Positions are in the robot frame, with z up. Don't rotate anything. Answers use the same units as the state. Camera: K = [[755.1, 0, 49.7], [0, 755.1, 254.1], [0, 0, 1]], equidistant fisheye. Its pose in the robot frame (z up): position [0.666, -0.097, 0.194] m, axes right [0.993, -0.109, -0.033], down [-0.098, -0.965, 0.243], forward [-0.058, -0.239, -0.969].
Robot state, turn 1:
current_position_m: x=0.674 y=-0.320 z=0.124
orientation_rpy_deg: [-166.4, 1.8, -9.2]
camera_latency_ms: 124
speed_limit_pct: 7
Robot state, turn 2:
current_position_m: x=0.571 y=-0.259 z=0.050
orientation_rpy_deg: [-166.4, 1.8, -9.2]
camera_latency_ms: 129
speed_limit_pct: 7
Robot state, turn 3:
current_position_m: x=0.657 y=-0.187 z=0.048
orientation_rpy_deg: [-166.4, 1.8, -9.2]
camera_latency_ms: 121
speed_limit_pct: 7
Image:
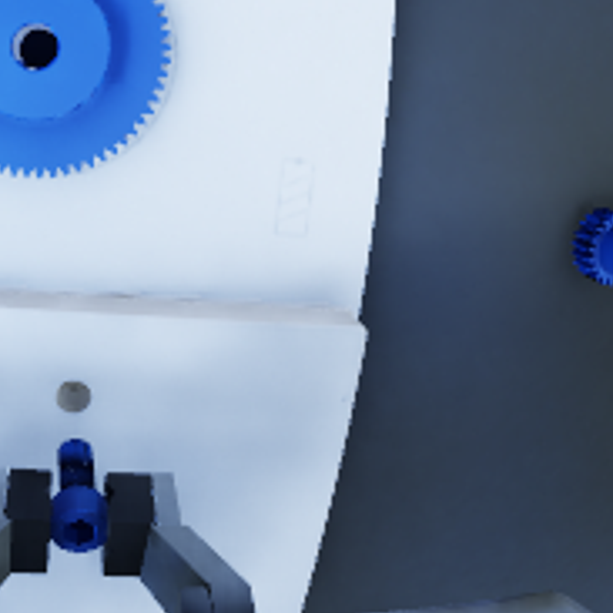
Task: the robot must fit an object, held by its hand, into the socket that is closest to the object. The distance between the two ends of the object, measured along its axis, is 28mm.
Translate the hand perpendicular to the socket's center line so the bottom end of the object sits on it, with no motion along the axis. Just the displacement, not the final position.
x=0.000 y=0.007 z=0.000
